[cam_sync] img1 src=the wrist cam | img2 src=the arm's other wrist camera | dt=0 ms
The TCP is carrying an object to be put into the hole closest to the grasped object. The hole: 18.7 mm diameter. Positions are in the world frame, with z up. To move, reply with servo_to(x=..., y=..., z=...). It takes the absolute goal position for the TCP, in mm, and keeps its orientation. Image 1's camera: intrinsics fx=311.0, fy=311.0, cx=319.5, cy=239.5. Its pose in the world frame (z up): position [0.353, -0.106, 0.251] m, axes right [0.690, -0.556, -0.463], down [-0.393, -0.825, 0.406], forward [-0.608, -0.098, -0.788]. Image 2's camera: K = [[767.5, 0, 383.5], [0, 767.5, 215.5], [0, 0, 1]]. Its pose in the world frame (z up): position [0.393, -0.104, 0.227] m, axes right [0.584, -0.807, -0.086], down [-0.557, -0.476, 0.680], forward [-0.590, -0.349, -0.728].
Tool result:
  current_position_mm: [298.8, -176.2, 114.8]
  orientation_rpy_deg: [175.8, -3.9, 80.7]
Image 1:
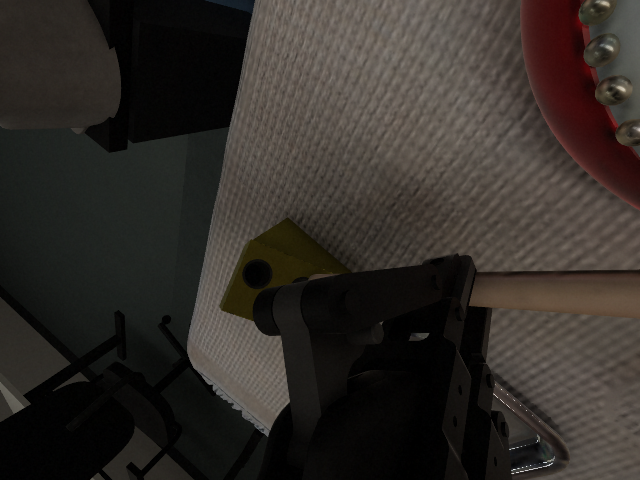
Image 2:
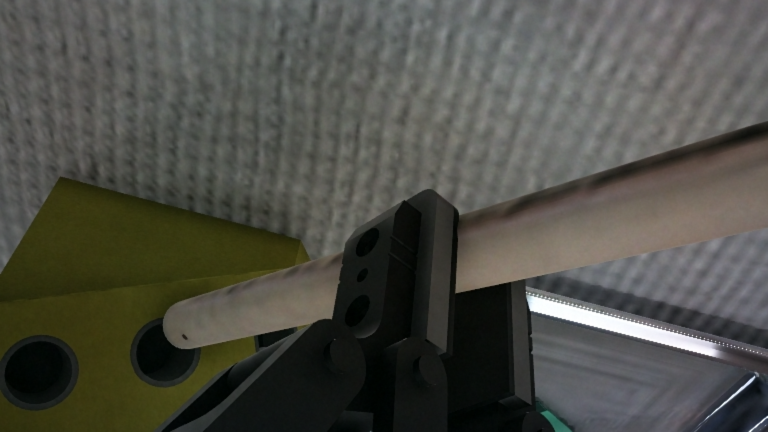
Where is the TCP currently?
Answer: [298.8, -176.2, 114.8]
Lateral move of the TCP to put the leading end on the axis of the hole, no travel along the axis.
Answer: servo_to(x=293.8, y=-176.1, z=122.8)
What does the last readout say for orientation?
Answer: [175.8, -3.9, 80.7]
